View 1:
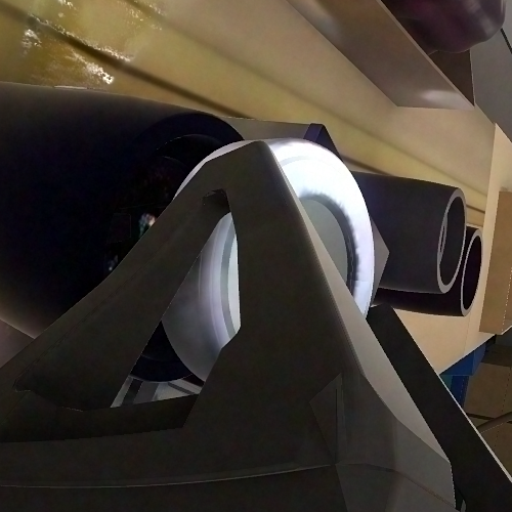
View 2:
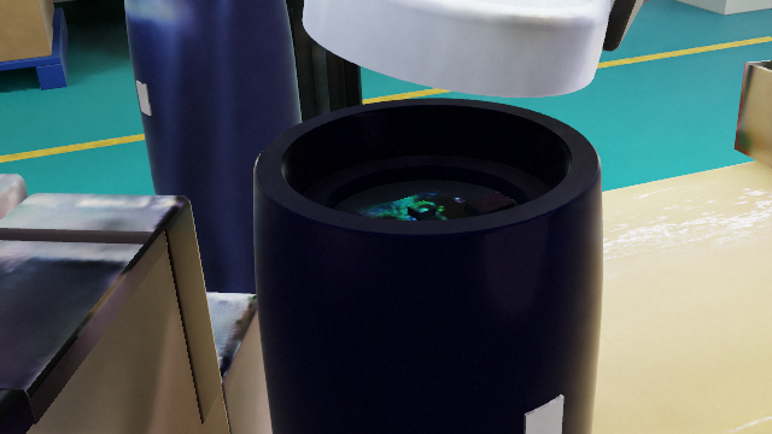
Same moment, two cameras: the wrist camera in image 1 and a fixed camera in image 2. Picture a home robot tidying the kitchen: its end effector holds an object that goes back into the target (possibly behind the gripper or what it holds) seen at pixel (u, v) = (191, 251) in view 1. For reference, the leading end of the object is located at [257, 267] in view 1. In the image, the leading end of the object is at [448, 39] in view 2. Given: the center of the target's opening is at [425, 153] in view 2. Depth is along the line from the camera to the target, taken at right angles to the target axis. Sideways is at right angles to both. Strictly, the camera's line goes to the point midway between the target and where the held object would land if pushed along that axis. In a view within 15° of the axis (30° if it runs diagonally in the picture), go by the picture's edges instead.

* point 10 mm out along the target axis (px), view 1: [221, 259]
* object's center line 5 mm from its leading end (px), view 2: [453, 15]
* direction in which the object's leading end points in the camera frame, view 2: [-0.16, 0.86, 0.49]
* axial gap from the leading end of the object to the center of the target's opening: 2.4 cm
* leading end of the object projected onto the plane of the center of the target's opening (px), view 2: [449, 150]
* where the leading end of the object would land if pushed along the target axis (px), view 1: [179, 247]
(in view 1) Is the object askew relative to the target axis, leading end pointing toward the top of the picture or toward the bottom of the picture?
down
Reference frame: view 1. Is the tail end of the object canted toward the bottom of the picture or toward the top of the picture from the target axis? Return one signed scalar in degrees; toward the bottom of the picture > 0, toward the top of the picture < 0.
-5
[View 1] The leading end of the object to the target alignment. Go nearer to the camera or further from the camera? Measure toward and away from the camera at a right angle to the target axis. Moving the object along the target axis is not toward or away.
further
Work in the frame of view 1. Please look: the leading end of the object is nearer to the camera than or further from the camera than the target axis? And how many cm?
0.5 cm nearer
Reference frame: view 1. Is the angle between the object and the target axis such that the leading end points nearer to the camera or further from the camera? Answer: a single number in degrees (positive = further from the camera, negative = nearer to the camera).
11
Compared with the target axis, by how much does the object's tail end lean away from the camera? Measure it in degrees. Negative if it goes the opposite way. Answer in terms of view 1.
-11
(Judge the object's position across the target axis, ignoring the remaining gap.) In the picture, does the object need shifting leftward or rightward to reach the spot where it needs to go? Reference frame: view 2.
It needs shifting leftward.
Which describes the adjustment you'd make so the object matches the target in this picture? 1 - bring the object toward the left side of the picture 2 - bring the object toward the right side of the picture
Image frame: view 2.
1
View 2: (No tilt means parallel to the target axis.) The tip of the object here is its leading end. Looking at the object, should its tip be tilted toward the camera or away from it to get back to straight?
toward
